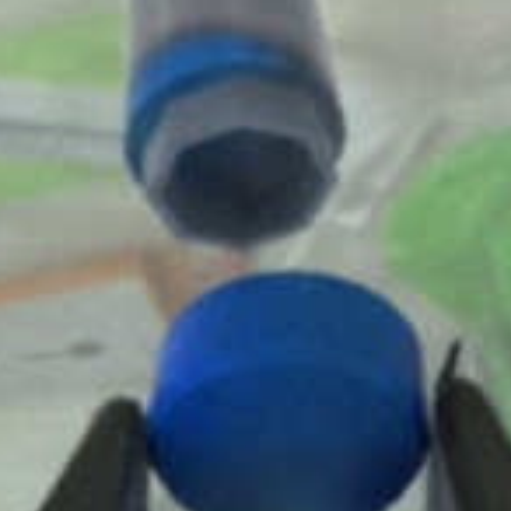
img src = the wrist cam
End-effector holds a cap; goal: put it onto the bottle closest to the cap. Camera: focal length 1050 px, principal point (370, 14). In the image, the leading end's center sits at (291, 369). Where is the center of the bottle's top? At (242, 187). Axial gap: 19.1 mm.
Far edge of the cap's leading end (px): (298, 457)
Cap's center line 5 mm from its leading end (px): (289, 412)
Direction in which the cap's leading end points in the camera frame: [-0.04, -0.50, 0.87]
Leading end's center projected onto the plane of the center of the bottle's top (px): (270, 221)
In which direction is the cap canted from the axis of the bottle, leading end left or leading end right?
Right
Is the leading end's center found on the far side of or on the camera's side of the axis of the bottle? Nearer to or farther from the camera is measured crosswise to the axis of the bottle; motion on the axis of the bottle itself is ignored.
Far side
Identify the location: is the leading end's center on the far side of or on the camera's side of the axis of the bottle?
Far side
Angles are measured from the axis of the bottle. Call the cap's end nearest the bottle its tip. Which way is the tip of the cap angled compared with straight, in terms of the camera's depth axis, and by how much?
Away from the camera, 8°
